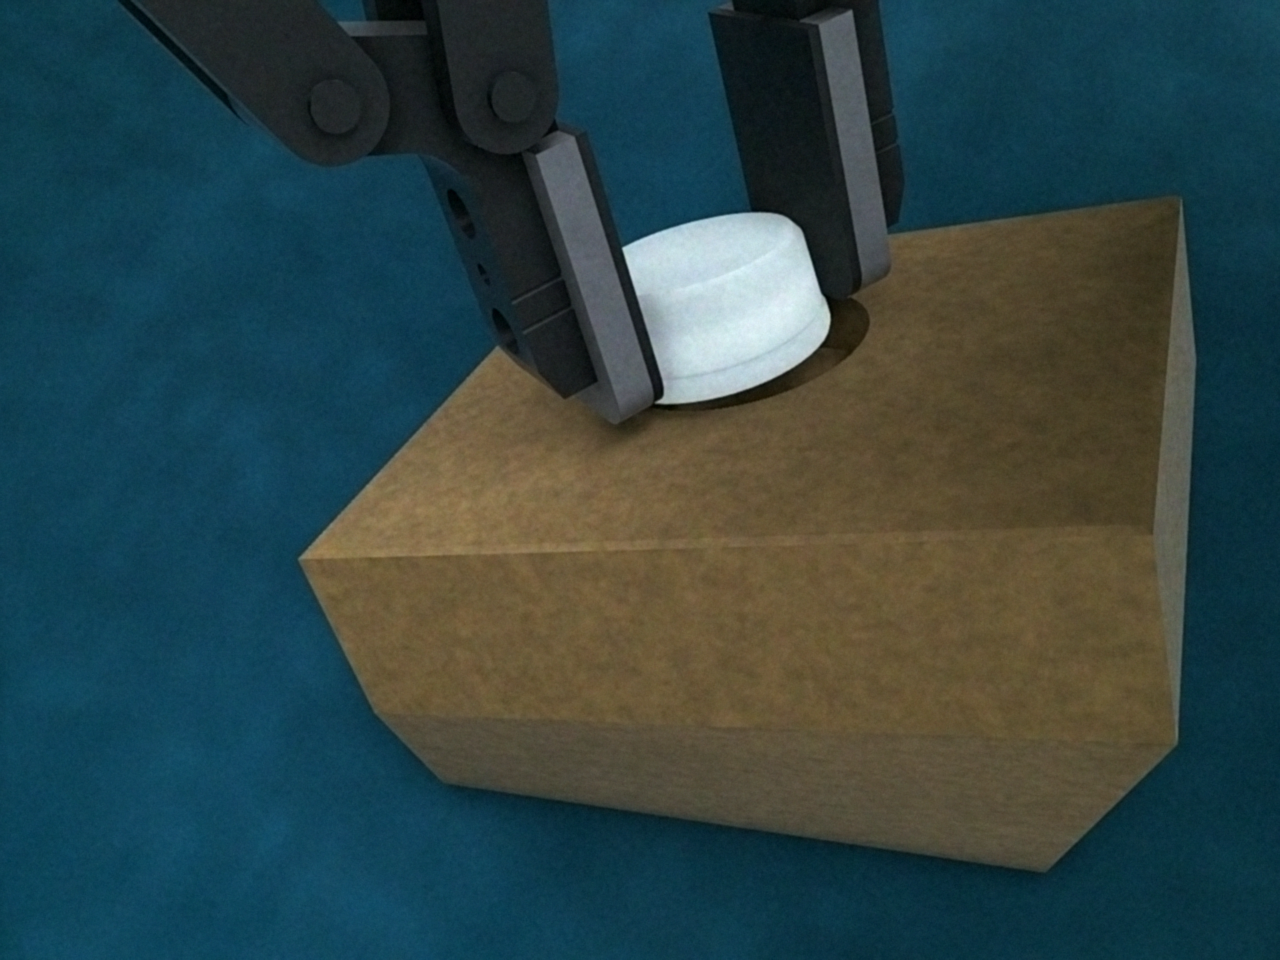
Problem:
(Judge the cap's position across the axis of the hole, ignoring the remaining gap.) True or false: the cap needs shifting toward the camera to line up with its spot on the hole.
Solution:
False

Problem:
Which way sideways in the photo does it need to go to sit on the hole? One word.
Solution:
right

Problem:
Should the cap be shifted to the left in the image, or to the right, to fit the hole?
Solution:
It should be shifted to the right.
